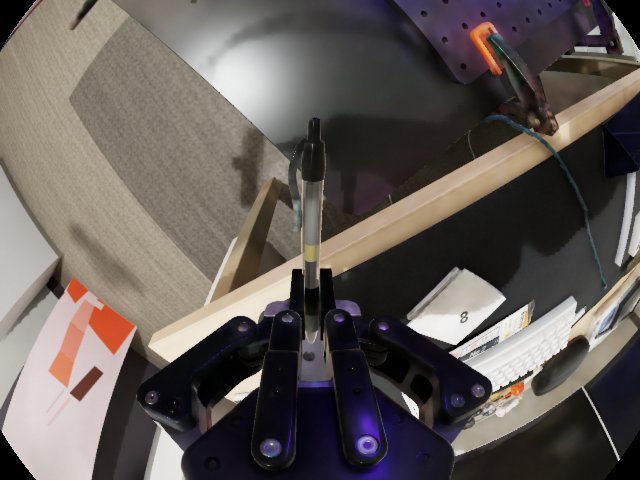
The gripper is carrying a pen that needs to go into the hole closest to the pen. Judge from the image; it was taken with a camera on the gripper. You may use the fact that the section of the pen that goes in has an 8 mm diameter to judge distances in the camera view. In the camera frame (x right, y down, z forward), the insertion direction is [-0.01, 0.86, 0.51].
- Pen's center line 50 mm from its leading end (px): (311, 290)
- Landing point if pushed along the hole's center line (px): (311, 358)
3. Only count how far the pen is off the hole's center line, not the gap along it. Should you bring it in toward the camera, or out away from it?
Out away from it
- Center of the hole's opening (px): (308, 356)
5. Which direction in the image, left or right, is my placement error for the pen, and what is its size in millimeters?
Right, 2.0 mm
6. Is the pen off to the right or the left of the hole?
It's off to the right.
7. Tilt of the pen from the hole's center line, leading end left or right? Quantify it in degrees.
Left, 1 deg
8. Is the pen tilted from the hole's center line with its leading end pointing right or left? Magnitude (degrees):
Left, 1 deg
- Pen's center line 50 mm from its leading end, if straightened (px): (310, 290)
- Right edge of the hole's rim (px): (315, 355)
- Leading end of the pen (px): (311, 341)
